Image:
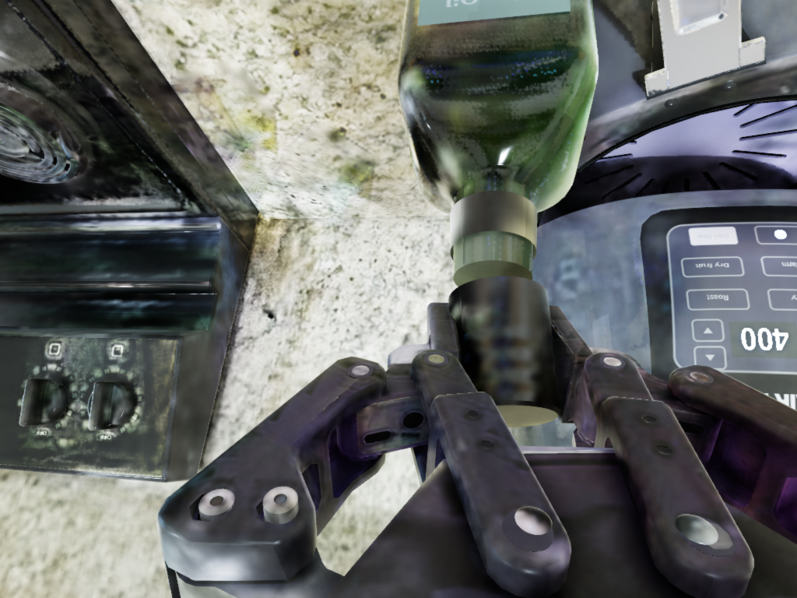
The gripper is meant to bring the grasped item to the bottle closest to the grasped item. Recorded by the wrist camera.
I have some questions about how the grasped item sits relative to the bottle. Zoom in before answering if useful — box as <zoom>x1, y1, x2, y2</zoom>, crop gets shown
<zoom>330, 140, 620, 430</zoom>
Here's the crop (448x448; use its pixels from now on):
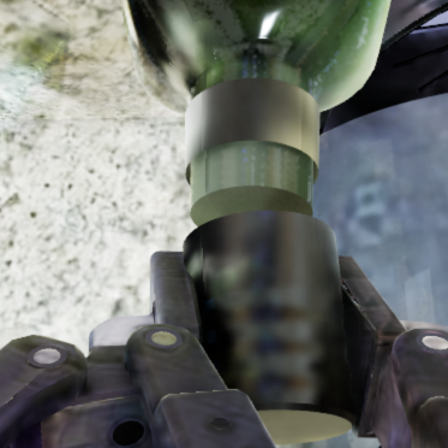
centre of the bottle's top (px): (250, 215)
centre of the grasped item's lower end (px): (257, 245)
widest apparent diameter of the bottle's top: 124 px
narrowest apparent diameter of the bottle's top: 56 px
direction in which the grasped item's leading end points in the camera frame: [0.02, -0.90, 0.43]
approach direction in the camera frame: [0.08, -0.91, 0.41]
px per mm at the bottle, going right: 4.5
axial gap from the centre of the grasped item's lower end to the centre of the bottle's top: 13.7 mm
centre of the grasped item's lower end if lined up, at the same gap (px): (250, 270)
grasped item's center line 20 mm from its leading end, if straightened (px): (257, 339)
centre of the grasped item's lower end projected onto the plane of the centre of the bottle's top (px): (258, 187)
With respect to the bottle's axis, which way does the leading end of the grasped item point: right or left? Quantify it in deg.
left, 4 degrees
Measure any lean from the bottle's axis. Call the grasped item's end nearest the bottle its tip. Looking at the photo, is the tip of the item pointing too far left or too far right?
It's pointing too far left.
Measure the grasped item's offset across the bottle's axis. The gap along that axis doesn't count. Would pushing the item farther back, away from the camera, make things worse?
No
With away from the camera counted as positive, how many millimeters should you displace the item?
13.0 mm
